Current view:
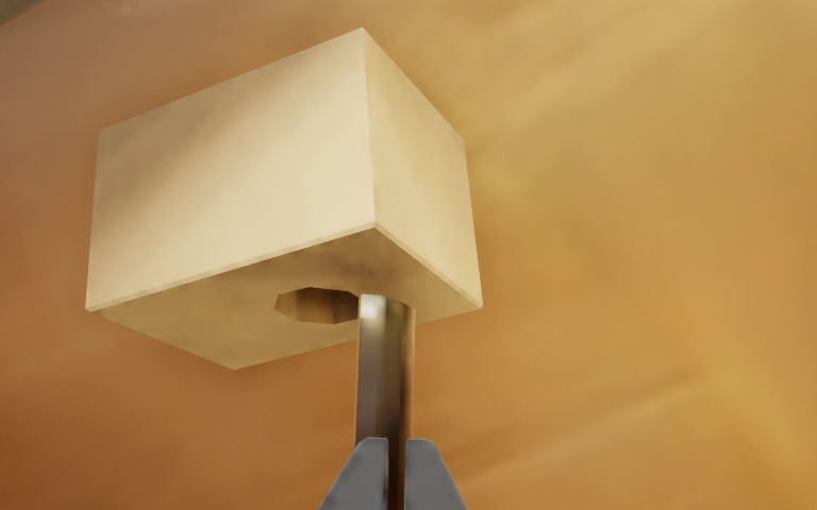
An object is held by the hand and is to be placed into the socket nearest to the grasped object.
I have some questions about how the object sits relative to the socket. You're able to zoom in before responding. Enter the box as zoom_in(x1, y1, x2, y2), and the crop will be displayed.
zoom_in(230, 90, 650, 510)
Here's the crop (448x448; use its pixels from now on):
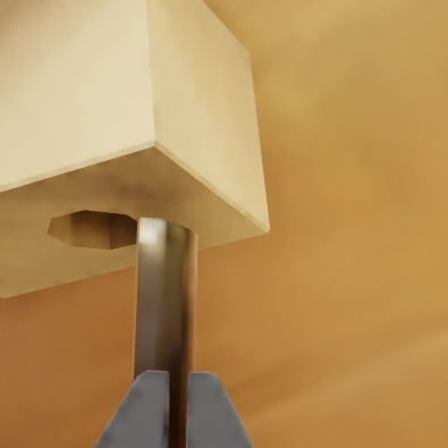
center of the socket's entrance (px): (98, 230)
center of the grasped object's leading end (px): (167, 224)
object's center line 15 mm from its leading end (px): (164, 345)
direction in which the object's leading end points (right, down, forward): [0.02, -0.95, 0.32]
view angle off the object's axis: 74°
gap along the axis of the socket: 4 mm
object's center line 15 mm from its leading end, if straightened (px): (176, 342)
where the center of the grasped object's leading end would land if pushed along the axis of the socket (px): (165, 193)

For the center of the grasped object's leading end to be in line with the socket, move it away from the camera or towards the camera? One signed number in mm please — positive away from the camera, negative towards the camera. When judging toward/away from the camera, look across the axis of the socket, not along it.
11

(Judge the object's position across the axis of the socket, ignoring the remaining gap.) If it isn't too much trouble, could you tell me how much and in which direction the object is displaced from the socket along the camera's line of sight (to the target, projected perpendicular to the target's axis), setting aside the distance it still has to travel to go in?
11 mm toward the camera

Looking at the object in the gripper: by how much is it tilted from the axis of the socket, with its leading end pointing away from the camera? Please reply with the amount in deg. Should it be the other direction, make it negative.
-7

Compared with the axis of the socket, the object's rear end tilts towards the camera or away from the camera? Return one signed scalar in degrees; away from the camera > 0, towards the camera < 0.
7
